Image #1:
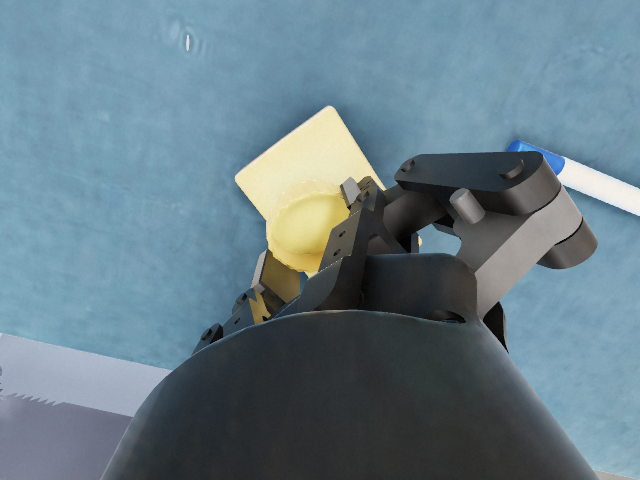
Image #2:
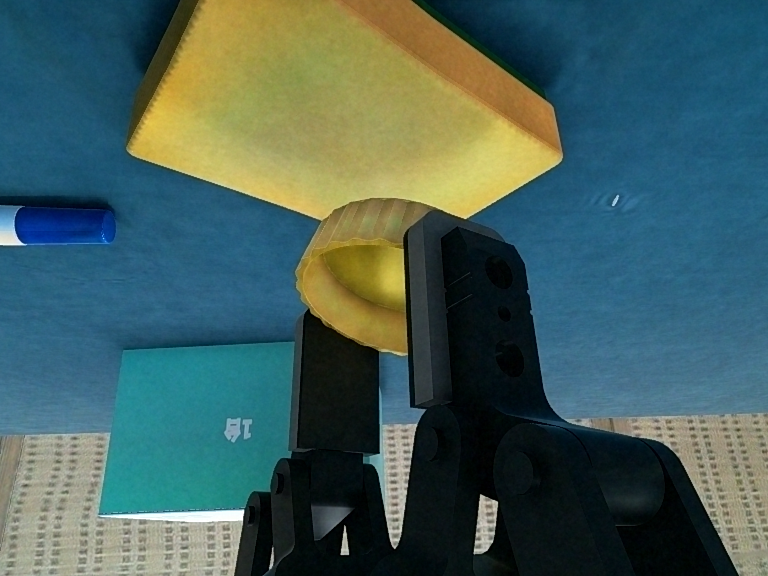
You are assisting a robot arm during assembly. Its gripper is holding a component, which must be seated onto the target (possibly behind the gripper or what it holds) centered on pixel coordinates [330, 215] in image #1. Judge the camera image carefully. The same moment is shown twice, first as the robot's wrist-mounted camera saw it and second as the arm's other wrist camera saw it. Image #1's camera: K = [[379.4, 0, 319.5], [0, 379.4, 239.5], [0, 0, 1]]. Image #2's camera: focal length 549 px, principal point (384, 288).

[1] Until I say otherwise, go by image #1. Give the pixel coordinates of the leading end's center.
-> (311, 219)
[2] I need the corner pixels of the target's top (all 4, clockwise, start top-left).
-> (227, 181), (331, 103), (425, 245), (329, 306)
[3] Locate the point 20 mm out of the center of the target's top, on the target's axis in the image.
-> (331, 226)
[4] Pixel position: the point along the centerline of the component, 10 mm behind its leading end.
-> (315, 230)
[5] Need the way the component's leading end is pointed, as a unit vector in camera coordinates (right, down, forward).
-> [-0.22, -0.58, 0.79]
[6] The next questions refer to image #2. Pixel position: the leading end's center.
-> (404, 259)
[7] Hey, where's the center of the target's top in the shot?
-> (353, 153)
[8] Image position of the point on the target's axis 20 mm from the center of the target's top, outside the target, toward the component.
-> (353, 218)
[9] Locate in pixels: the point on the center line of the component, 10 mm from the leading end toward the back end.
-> (395, 291)
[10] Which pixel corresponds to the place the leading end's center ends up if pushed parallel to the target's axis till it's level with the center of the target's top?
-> (399, 161)
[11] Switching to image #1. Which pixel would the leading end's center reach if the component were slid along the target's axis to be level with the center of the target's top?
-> (311, 203)
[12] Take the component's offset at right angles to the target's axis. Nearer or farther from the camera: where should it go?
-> farther
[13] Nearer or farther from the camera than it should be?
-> nearer
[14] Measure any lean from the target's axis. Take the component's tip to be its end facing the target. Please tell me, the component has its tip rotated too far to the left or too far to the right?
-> Too far to the left.
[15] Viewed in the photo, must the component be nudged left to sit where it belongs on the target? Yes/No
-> No
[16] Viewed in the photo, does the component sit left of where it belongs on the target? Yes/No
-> Yes
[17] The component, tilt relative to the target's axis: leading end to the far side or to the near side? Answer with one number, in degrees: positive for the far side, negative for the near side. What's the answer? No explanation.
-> -16
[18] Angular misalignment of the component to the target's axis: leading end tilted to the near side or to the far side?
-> Near side
